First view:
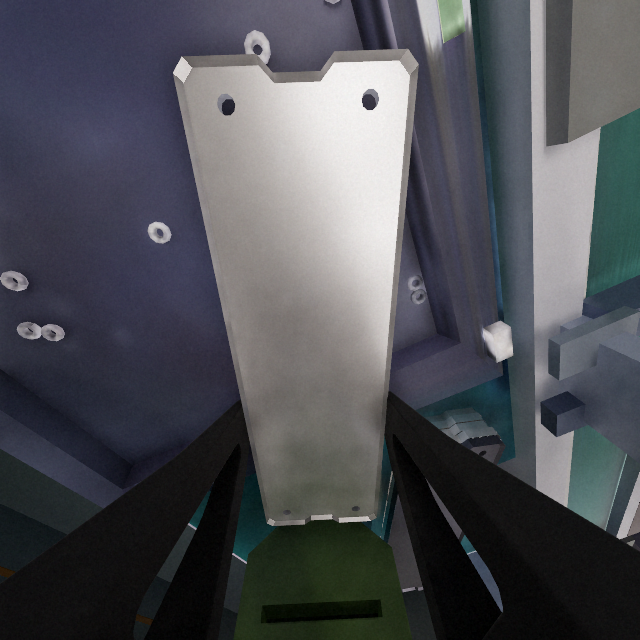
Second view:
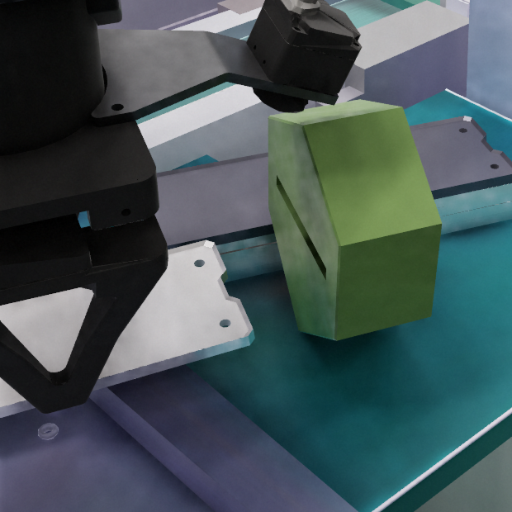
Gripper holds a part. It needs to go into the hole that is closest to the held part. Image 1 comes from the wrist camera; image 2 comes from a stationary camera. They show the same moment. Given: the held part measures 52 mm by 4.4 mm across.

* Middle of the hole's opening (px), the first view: (321, 611)
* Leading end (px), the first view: (321, 518)
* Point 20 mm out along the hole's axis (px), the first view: (320, 592)
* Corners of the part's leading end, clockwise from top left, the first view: (271, 516), (372, 510), (374, 521), (270, 526)
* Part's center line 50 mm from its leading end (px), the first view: (317, 444)
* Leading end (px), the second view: (234, 288)
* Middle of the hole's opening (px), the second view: (300, 225)
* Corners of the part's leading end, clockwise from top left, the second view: (213, 239), (255, 331), (255, 340), (214, 248)
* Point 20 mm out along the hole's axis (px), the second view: (244, 237)
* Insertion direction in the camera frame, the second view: [0.91, -0.19, 0.35]
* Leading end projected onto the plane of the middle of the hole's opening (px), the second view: (297, 273)
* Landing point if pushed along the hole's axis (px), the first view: (322, 542)

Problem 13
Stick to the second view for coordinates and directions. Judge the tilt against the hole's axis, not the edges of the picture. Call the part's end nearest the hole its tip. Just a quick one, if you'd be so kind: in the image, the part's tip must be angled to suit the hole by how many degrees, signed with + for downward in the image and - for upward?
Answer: +2°

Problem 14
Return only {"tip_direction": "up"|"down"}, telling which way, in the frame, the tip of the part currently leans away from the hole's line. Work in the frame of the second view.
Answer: {"tip_direction": "up"}

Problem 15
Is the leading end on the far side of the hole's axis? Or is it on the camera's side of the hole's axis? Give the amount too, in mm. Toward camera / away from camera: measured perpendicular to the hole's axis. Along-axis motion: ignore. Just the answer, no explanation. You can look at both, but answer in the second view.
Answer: Far side, 17.8 mm

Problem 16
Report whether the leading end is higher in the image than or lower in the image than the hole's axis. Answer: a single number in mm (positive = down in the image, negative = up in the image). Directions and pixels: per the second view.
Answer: +16.5

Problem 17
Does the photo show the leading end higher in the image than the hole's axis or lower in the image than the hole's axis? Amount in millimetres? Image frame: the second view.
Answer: Lower, 16.5 mm

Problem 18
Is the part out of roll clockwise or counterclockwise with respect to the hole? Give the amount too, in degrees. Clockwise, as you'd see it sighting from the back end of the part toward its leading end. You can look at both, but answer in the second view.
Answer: 0°

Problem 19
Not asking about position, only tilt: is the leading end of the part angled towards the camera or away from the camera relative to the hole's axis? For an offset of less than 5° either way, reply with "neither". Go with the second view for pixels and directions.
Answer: neither

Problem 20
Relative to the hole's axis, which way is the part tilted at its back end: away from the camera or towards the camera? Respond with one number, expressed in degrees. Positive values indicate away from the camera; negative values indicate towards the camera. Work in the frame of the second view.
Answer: +2
